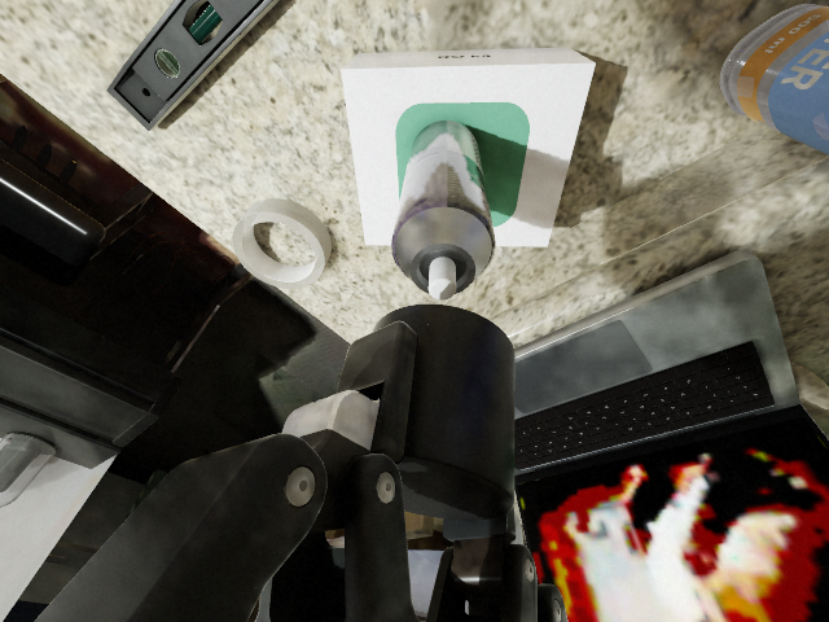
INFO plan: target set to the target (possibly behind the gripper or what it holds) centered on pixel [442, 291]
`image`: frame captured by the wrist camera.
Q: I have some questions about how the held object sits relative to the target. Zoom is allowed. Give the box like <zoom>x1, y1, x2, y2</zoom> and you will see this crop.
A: <zoom>310, 210, 570, 470</zoom>
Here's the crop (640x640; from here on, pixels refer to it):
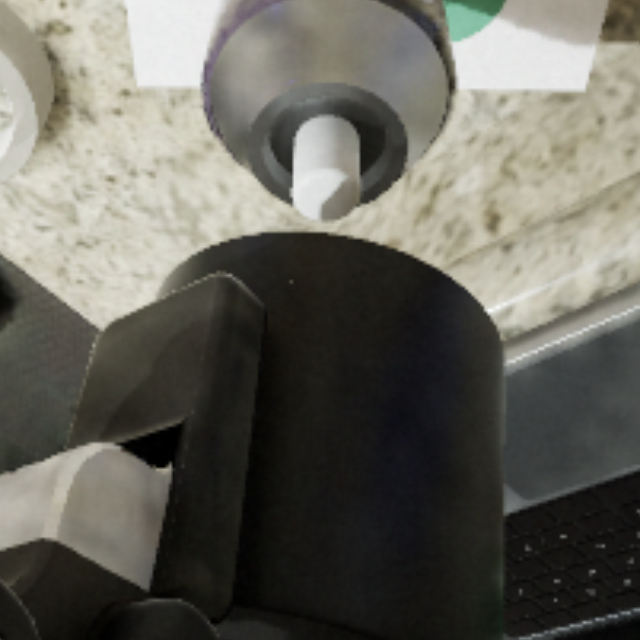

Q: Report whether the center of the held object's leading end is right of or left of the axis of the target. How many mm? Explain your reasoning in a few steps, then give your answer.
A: Leading end at [322, 351], target at [326, 199]
Gap along the axis ≈ 34.5 mm
Pushed straight on, it lands at [324, 200]
Its miss has a component of 1.8 px left
Scale that way ≈ 5.74 px/mm
Offset = 1.8 / 5.74 = 0.3 mm
Answer: 0.3 mm left

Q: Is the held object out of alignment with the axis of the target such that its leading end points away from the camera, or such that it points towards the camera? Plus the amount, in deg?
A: 5 degrees towards

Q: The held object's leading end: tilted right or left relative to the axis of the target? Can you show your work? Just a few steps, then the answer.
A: Leading end at [322, 351]
30 mm back along its center line: [289, 548]
If it were straight, that would be at [320, 541]
The difference has a component of 30.7 px left
At about 8.18 px/mm, that's 30.7 / 8.18 = 3.8 mm
Its tail end leans asin(3.8 / 30) = 7° that way, so its leading end points right
Answer: Right

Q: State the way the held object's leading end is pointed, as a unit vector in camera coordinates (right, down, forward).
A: [0.18, -0.73, 0.66]

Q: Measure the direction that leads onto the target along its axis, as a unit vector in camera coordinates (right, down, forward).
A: [0.06, -0.68, 0.73]

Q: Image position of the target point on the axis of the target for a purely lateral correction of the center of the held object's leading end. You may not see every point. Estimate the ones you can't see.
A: [324, 350]

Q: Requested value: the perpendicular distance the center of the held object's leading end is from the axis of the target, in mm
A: 0.4
